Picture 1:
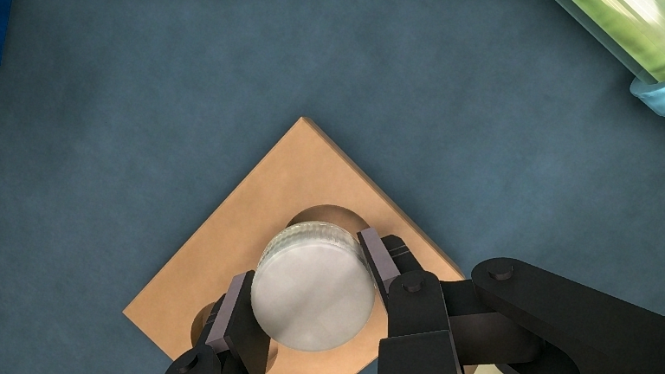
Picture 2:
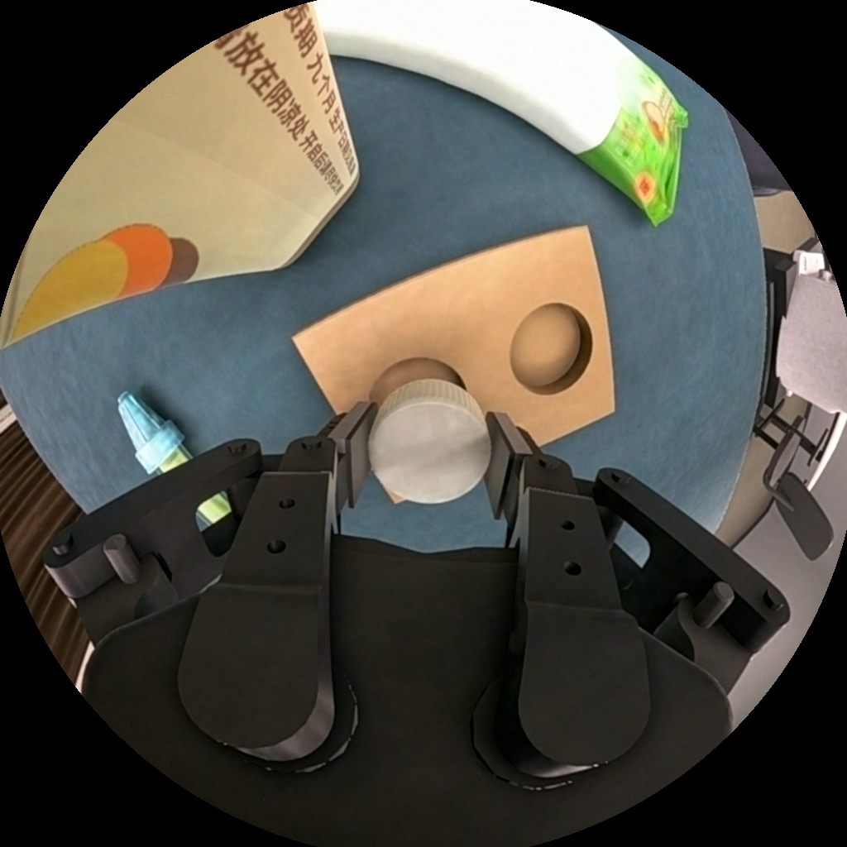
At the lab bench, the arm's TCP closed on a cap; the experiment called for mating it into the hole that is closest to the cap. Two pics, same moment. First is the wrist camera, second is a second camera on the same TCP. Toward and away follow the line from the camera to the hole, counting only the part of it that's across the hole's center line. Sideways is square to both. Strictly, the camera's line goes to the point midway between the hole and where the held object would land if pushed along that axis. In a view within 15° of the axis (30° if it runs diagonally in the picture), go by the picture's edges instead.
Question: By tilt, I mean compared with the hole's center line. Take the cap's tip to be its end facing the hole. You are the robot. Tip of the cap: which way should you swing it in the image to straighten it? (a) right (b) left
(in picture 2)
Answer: b

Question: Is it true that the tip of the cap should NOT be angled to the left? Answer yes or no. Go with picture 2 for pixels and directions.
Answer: no

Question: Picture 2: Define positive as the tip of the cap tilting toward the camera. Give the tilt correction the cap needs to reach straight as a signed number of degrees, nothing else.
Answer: 7

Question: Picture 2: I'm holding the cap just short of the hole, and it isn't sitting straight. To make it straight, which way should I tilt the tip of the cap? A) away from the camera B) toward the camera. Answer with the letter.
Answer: B

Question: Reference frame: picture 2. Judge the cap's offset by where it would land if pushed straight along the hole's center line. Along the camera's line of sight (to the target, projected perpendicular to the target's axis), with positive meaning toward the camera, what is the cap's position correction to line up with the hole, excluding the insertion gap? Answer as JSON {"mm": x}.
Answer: {"mm": 1.5}

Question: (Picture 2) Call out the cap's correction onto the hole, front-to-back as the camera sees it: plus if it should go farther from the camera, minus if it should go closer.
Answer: -1.5 mm

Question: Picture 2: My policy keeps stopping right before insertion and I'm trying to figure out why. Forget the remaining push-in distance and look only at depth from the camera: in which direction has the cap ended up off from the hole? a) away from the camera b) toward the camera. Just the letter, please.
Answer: a

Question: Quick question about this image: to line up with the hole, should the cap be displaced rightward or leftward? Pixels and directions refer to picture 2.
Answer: It should be displaced leftward.

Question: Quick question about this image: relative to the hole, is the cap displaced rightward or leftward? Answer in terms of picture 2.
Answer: It's displaced rightward.
